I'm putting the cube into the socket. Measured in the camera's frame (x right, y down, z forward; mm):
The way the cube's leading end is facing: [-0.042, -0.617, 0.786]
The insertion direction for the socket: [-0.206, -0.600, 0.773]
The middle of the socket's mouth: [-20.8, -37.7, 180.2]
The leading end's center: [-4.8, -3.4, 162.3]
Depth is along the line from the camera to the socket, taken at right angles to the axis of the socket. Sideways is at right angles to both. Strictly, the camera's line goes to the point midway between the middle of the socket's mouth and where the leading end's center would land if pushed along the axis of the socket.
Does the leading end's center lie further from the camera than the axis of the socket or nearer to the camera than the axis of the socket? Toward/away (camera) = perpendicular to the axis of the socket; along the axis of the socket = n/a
Further

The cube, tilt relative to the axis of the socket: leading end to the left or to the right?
Right

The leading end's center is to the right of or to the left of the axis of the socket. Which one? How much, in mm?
Right, 5.1 mm
